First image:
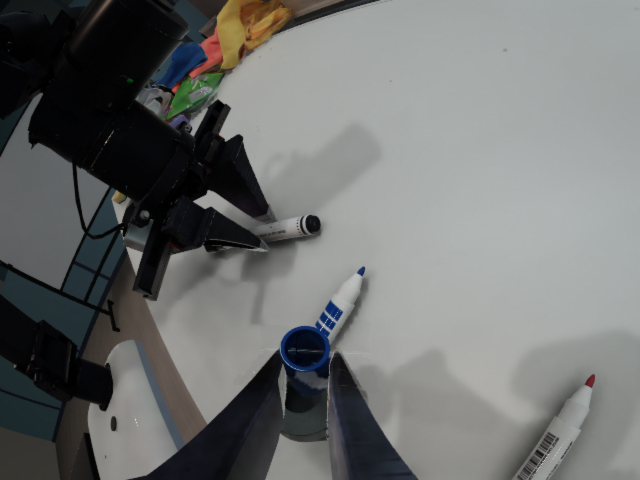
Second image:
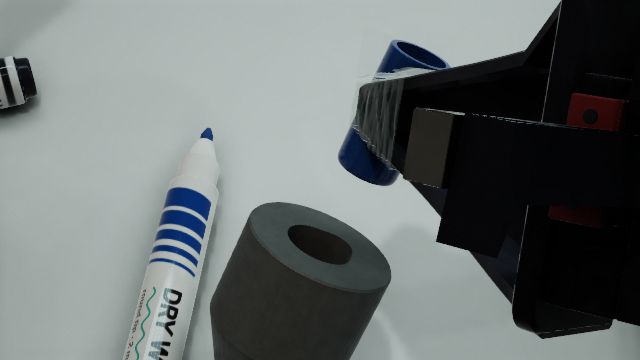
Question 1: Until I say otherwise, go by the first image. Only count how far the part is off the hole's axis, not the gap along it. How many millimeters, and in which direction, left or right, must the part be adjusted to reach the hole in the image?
5.7 mm, left
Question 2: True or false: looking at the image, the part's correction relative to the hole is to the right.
False
